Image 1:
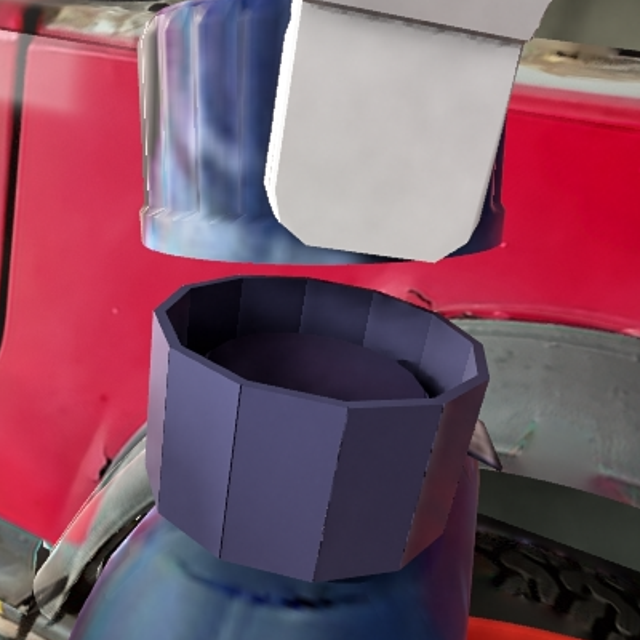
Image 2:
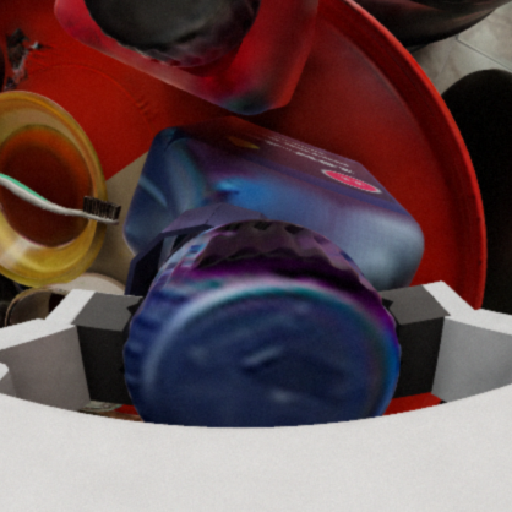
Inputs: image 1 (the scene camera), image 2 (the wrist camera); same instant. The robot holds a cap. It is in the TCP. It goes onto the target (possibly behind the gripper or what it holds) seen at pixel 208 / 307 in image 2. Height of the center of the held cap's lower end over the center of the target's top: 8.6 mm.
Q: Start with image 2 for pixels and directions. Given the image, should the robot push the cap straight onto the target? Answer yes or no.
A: No. Tilt the cap's back end 4 degrees left and 10 degrees away from the camera, pivoting on its leading end. Move the cap 12.1 mm left and 4.2 mm away from the camera. Then push it straight on.
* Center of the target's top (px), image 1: [322, 327]
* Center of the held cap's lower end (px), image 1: [319, 235]
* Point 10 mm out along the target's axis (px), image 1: [336, 251]
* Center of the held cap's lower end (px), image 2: [259, 326]
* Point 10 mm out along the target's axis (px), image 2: [198, 326]
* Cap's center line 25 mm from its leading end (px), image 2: [263, 378]
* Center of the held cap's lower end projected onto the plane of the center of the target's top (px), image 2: [263, 308]
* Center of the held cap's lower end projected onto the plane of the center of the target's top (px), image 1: [310, 294]
